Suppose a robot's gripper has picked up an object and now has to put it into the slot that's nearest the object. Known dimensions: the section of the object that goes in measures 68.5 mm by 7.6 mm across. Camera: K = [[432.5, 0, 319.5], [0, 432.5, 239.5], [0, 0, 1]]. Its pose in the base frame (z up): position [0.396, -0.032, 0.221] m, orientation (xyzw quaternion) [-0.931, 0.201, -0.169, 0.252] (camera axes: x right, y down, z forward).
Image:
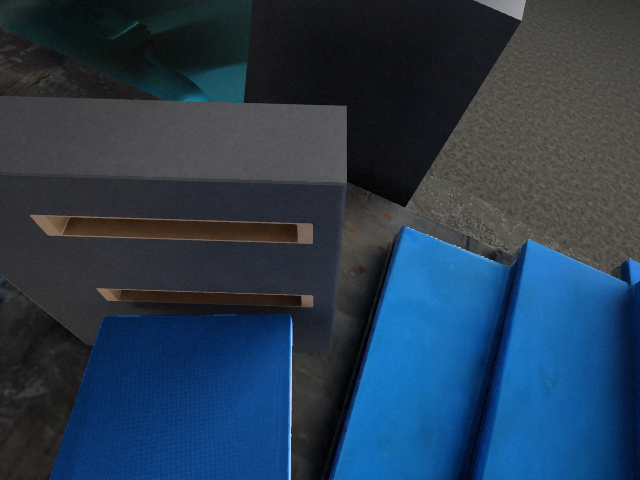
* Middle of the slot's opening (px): (207, 298)
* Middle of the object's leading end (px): (201, 317)
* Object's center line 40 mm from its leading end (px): (180, 434)
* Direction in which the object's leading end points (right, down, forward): [0.01, -0.83, 0.55]
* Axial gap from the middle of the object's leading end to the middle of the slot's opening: 0.0062 m
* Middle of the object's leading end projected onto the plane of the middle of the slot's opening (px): (204, 301)
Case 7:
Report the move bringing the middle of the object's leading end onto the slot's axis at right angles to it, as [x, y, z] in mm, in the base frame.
[1.0, -0.6, 3.5]
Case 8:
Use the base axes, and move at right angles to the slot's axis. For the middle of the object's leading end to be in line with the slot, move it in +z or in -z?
+z
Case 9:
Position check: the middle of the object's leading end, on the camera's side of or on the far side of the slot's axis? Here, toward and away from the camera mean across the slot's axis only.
Far side
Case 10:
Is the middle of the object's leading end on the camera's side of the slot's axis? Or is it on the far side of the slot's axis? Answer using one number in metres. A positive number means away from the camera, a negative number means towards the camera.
0.0035
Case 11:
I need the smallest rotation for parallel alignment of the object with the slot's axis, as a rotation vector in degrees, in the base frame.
[0, 0, -1]
